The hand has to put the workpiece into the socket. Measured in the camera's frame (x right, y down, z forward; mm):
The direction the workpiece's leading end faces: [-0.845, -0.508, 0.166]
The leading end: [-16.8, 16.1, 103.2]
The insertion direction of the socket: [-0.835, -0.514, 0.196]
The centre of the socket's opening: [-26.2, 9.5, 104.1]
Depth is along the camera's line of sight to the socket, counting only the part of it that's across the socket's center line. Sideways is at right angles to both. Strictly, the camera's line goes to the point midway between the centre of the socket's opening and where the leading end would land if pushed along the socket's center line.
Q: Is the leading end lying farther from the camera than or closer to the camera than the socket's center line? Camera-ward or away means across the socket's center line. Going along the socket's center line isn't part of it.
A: Farther
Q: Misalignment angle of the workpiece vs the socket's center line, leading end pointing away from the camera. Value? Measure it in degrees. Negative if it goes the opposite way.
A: -2
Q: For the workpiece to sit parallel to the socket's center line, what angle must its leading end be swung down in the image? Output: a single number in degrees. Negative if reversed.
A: -1
